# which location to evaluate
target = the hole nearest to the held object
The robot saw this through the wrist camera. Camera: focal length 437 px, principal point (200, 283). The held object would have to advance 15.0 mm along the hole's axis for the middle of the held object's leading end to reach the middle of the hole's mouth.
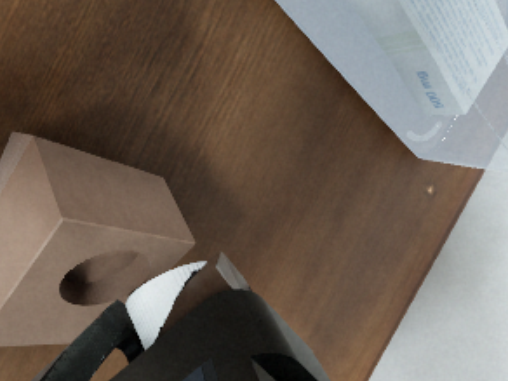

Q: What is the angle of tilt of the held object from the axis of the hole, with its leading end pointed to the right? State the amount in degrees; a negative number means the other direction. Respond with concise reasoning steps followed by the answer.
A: Leading end at (171, 286)
10 mm back along its center line: (185, 316)
If it were straight, that would be at (184, 314)
The difference has a component of 0.8 px to the right
At about 3.36 px/mm, that's 0.8 / 3.36 = 0.2 mm
Its tail end leans asin(0.2 / 10) = 1° that way, so its leading end points to the left
Answer: -1

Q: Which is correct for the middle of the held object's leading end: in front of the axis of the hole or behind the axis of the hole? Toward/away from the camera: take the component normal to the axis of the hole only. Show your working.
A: Leading end at (171, 286), hole at (106, 279)
Gap along the axis ≈ 15.0 mm
Pushed straight in, it lands at (154, 248)
Its miss has a component of 11.4 px toward the viewer
Scale that way ≈ 1.6 px/mm
Offset = 11.4 / 1.6 = 7.1 mm
Answer: in front

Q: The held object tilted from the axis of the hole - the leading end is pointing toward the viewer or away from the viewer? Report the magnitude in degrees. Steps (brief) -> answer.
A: If it were straight, the held object would be seen about 64° from end-on
It's seen about 73° from end-on
Its tail end leans 73 - 64 = 9° away from the viewer, so its leading end points toward the viewer
Answer: 9° toward

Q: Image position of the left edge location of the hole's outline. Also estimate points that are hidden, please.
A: (61, 297)

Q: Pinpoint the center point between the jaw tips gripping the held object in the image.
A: (179, 293)

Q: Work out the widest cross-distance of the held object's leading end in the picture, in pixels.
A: 99

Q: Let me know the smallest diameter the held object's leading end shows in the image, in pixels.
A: 29

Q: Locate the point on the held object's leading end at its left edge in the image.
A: (126, 306)
